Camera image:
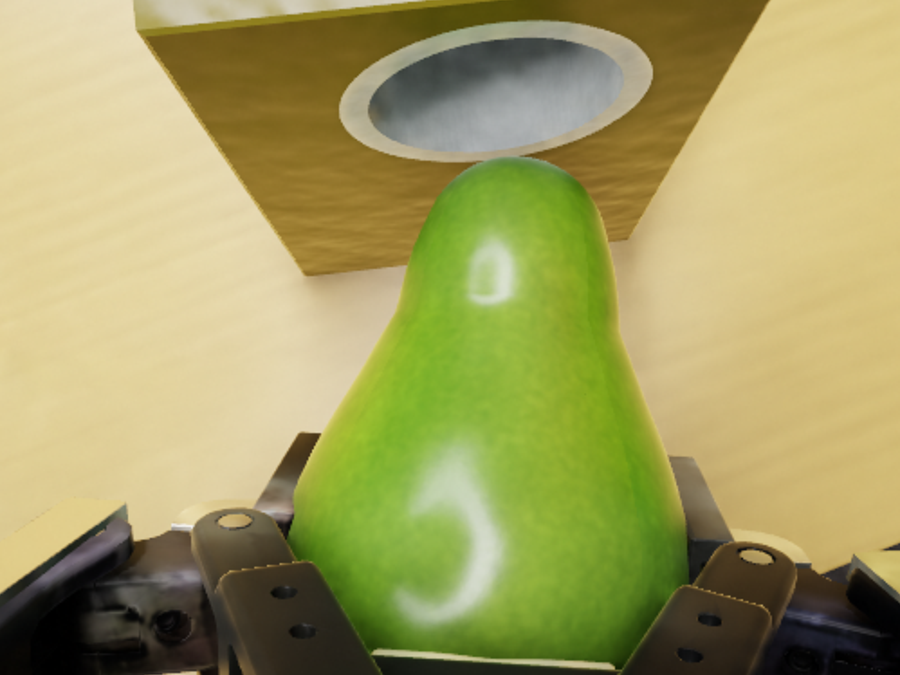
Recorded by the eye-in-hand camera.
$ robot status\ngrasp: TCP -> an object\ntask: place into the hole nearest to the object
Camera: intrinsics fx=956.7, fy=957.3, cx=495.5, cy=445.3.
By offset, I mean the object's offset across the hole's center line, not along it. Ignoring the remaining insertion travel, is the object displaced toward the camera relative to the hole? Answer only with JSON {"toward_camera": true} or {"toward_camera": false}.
{"toward_camera": false}

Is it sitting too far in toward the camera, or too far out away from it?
Too far out away from it

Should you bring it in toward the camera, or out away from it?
In toward the camera

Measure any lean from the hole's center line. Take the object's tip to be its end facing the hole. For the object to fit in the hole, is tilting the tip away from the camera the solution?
Yes

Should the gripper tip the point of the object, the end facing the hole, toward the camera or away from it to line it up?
Away from it

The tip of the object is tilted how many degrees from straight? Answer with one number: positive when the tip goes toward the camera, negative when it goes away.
+2°

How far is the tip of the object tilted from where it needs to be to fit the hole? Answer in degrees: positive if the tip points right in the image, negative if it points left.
+12°

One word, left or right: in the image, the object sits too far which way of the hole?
right
